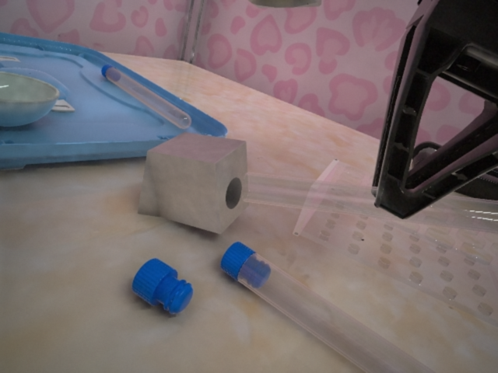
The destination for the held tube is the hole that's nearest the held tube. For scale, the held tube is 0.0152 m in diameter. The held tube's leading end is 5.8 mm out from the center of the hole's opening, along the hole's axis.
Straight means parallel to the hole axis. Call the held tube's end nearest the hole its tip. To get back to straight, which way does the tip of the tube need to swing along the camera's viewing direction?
Away from the camera
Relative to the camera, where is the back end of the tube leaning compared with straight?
Away from the camera
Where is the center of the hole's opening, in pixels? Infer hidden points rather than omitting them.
(234, 193)
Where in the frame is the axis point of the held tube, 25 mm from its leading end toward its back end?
(294, 192)
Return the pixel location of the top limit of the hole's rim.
(237, 177)
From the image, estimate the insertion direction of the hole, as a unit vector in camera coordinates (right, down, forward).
[-0.89, -0.19, 0.42]
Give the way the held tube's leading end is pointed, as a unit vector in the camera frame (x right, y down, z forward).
[-0.96, -0.12, 0.24]
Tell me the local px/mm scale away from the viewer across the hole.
0.9
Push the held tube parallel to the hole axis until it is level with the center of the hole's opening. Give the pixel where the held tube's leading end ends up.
(236, 184)
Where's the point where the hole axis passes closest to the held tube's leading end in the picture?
(243, 195)
